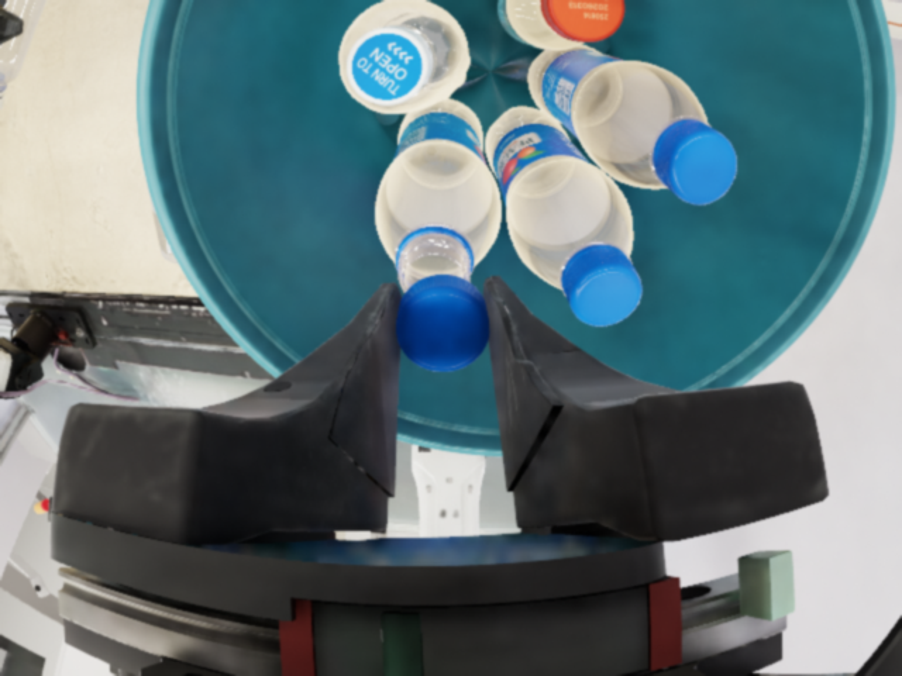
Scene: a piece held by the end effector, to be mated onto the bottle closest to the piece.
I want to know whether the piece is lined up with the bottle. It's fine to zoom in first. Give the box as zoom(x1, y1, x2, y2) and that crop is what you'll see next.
zoom(370, 230, 540, 400)
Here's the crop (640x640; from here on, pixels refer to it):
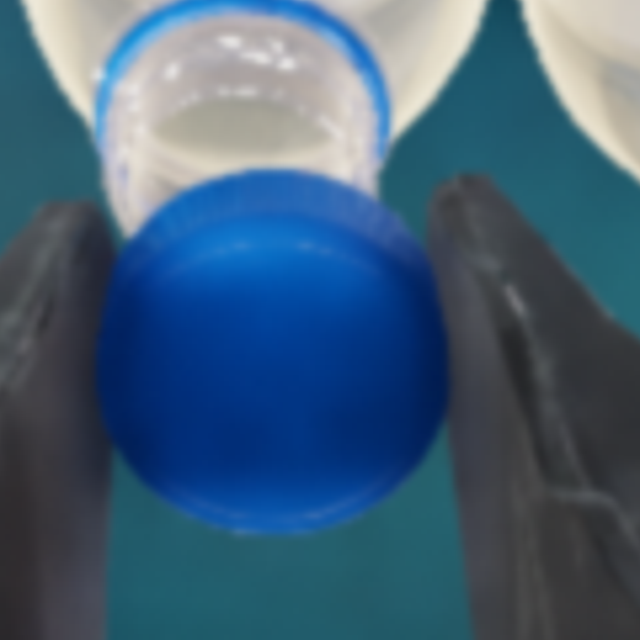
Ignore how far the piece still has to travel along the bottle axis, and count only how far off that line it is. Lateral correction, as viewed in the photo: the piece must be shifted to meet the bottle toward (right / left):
Left
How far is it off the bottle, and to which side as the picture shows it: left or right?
3.5 mm to the right
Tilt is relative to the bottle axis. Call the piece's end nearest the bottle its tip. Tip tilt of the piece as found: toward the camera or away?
As found, the tip is tilted 14° away from the camera.
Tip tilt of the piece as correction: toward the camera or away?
As correction, the tip should be tilted 14° toward the camera.
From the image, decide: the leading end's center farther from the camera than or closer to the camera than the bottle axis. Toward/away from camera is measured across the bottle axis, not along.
Farther
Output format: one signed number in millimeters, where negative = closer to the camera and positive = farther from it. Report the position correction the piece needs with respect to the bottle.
-2.4
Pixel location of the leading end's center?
(273, 327)
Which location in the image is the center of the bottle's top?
(238, 194)
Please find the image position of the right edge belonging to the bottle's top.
(367, 198)
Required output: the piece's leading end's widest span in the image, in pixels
340 px
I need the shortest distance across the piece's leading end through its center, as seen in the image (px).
306 px
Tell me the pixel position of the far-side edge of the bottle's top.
(236, 296)
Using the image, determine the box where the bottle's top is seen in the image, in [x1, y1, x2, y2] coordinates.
[110, 83, 365, 295]
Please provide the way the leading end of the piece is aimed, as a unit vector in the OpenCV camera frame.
[-0.02, -0.46, 0.89]
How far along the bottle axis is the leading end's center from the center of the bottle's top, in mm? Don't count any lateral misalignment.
18.0 mm
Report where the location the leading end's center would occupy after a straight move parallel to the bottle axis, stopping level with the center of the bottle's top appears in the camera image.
(274, 215)
